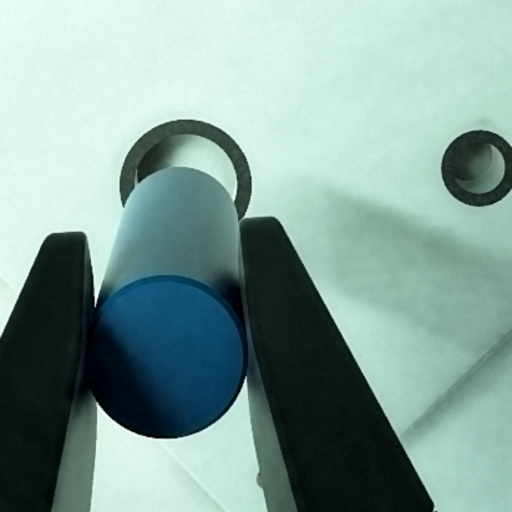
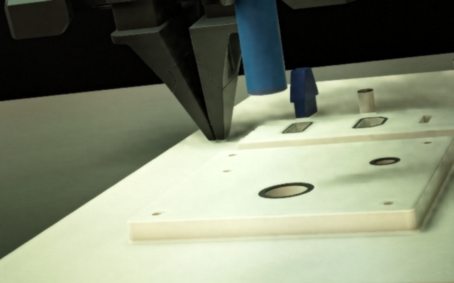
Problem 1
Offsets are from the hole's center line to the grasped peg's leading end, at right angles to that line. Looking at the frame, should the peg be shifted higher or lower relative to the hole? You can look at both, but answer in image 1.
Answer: Lower
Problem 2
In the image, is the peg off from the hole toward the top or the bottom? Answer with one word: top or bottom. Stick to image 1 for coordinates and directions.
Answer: top
